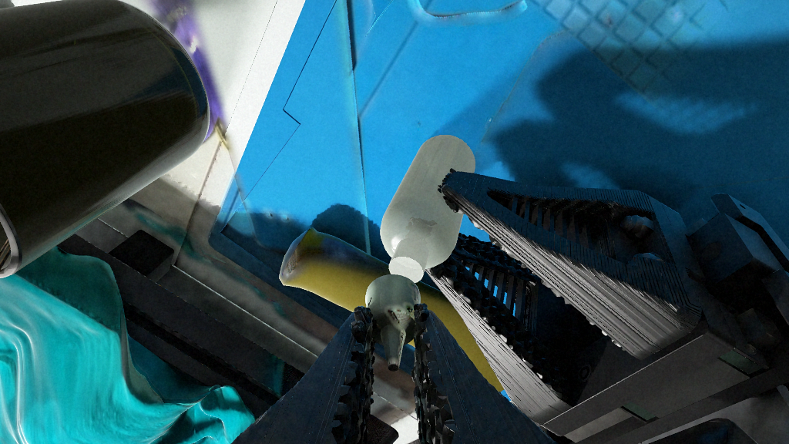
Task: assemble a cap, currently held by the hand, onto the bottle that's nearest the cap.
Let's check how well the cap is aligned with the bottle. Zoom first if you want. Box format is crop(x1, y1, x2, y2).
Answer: crop(280, 200, 500, 420)
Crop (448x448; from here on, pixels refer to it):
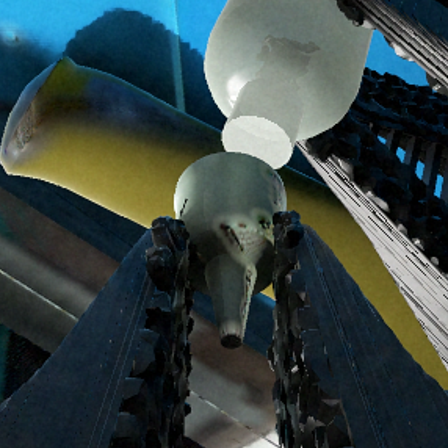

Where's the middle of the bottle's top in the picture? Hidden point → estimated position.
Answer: (256, 144)

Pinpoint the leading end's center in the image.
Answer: (230, 196)

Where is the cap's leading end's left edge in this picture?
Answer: (175, 184)

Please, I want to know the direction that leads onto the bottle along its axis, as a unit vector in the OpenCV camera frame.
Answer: [0.27, -0.57, 0.78]

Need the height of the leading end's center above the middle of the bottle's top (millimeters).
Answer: 14

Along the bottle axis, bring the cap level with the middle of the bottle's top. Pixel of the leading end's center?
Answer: (256, 128)

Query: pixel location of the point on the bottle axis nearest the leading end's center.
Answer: (230, 213)

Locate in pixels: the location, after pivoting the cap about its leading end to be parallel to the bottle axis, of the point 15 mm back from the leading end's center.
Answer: (195, 287)

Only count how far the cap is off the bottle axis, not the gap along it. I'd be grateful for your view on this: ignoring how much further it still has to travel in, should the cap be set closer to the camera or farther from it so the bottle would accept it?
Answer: farther

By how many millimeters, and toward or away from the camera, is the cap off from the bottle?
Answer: 3 mm toward the camera.

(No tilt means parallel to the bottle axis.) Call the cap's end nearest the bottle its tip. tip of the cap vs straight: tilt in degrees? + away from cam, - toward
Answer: +11°

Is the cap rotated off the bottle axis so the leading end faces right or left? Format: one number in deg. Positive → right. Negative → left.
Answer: -13

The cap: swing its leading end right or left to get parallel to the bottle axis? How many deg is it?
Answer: 13° right

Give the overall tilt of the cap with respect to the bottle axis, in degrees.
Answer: 17
